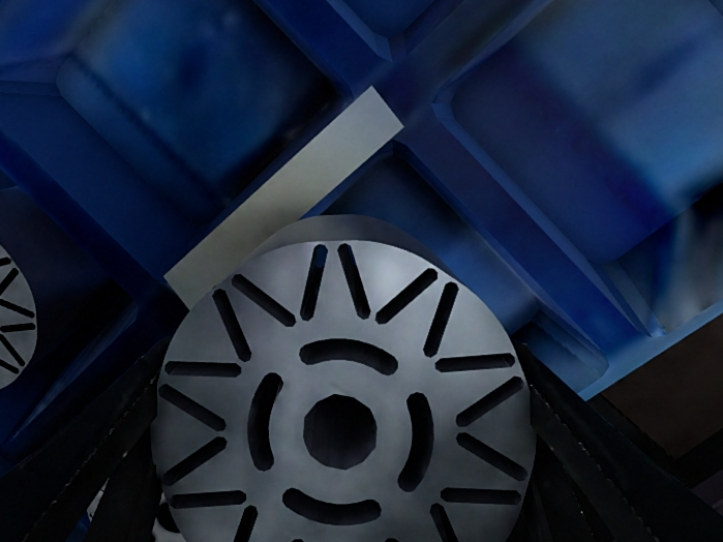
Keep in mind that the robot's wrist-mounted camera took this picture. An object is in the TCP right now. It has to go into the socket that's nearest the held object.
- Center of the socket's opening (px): (392, 340)
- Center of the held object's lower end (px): (341, 340)
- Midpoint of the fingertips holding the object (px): (340, 357)
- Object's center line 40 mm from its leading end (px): (340, 429)
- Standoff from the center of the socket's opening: 22.8 mm
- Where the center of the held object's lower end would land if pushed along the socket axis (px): (348, 300)
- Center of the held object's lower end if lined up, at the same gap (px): (395, 387)

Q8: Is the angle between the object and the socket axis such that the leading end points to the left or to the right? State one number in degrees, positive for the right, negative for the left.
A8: -4.7

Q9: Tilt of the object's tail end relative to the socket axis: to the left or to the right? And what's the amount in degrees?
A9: Right, 4.7°

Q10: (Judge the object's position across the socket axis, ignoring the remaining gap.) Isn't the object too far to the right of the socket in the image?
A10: No

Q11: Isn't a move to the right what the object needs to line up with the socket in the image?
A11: Yes

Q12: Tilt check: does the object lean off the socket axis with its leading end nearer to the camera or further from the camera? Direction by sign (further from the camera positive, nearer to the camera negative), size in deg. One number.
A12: 10.9

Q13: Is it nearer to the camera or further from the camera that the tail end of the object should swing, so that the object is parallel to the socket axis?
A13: Further

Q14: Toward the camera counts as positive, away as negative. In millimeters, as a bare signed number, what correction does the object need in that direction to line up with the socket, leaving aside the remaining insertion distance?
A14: -13.6
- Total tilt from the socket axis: 11.8°
